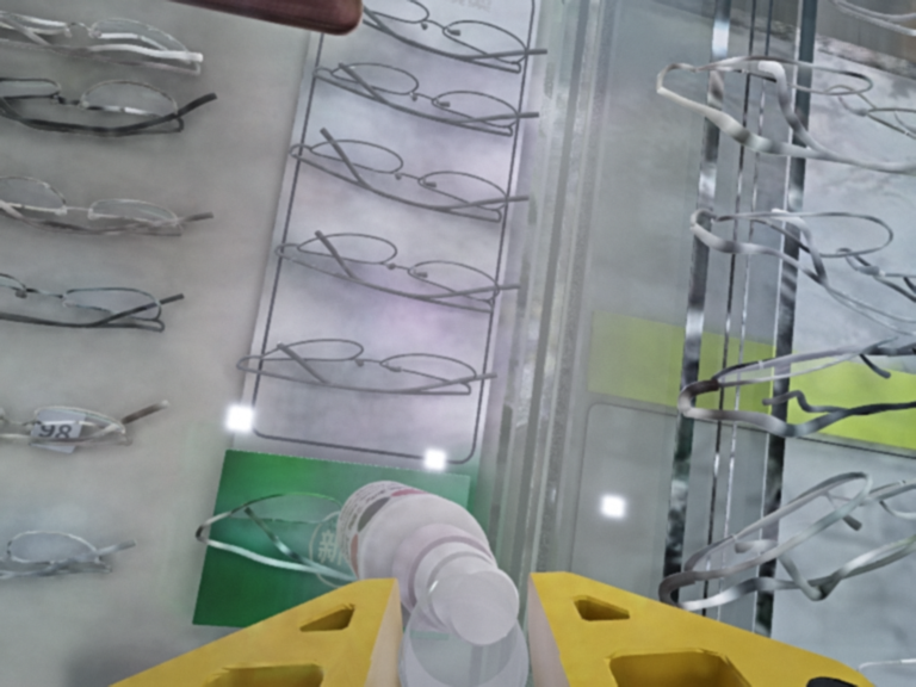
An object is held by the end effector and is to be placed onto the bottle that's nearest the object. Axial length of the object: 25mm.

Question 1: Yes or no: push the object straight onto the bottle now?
No. Tilt the object's back end 14° right and 5° down in the image, pivoting on its leading end. Move the object 4.9 mm right and 1.9 mm up in the image. Then push it straight on.
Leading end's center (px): [463, 629]
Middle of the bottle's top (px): [484, 607]
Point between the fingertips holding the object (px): [460, 606]
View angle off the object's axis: 9°
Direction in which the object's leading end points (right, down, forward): [0.01, 0.22, 0.98]
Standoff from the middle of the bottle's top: 5.8 mm
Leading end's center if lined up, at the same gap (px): [494, 615]
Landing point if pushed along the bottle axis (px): [454, 620]
